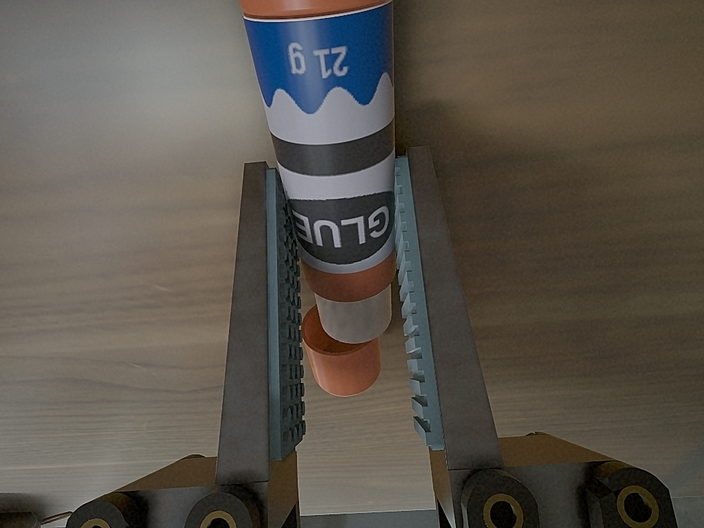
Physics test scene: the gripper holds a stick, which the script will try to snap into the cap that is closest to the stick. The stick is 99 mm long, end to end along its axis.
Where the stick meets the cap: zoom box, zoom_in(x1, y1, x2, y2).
zoom_in(240, 10, 620, 390)
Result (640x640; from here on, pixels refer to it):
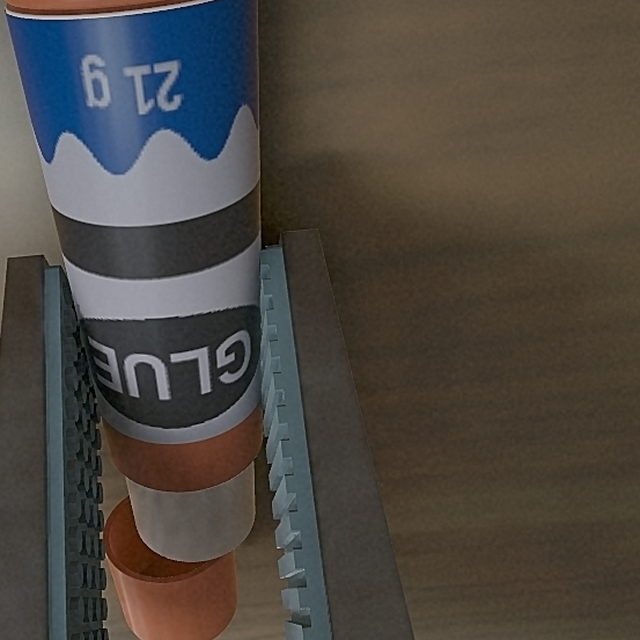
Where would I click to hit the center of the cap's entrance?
[167, 528]
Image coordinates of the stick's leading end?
[195, 512]
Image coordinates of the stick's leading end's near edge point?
[204, 561]
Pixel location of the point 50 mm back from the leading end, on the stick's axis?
[165, 276]
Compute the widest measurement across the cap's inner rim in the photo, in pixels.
118 px
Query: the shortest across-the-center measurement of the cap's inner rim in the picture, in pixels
88 px
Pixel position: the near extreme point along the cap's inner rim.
[173, 576]
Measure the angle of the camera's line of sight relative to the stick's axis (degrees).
41 deg
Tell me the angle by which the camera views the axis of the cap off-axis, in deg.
41 deg
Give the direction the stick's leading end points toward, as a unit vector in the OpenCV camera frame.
[0.09, 0.74, 0.66]
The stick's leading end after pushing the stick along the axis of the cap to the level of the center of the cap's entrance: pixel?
[197, 532]
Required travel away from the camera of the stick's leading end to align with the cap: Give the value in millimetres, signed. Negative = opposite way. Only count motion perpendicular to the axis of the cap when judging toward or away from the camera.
2.5
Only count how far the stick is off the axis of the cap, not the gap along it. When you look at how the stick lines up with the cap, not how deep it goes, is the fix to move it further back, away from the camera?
Yes
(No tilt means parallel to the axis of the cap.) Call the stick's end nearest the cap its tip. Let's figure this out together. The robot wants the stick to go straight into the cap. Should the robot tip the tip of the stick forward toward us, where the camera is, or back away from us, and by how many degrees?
Forward toward us, 2 degrees.
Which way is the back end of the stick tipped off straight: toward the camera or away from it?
The back end is tipped toward the camera.
